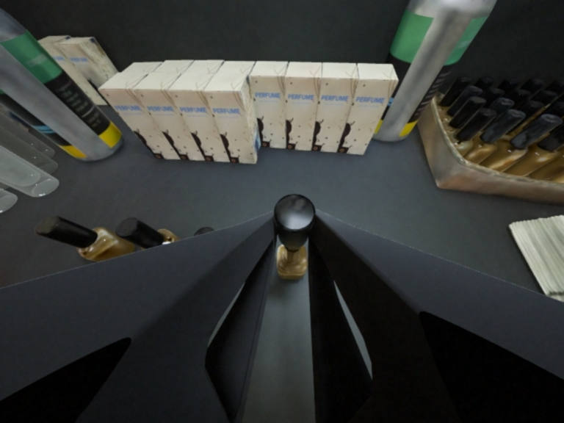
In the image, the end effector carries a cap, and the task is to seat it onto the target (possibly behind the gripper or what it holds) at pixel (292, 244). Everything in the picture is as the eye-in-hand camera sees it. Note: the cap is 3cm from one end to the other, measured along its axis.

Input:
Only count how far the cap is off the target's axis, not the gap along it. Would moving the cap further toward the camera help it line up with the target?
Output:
No
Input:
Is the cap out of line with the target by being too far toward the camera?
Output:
Yes
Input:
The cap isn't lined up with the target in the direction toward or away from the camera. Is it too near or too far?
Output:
Too near
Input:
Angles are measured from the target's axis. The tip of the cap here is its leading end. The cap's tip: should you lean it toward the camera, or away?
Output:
toward
